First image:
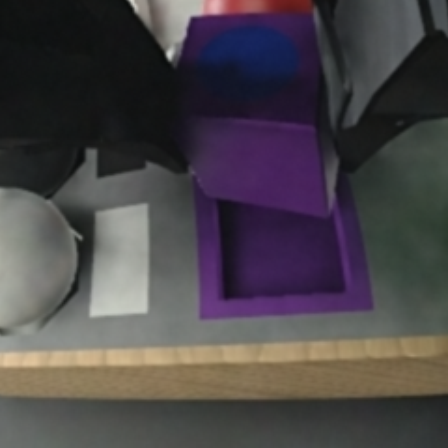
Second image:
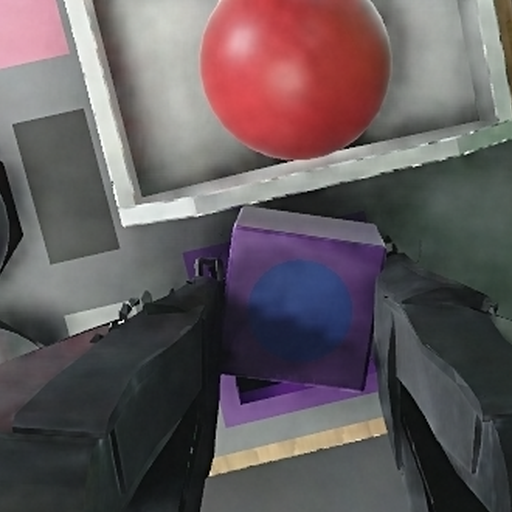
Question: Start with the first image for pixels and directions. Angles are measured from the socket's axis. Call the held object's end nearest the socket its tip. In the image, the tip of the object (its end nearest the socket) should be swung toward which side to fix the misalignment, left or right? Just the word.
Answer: left

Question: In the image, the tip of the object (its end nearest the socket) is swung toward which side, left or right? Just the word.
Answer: right

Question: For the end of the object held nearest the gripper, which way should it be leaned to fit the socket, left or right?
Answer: right

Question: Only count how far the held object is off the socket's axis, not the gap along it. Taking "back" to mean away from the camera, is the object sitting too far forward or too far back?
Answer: too far back

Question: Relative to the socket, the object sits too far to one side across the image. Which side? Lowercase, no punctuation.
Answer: right

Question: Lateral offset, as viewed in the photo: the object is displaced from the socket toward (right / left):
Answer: Right

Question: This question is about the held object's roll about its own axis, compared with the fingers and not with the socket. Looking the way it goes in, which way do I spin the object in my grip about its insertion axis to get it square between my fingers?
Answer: Counterclockwise

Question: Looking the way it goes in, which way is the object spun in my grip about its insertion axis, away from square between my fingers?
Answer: Clockwise

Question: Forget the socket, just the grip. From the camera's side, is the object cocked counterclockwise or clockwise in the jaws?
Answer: clockwise

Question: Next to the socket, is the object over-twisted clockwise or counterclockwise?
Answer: clockwise
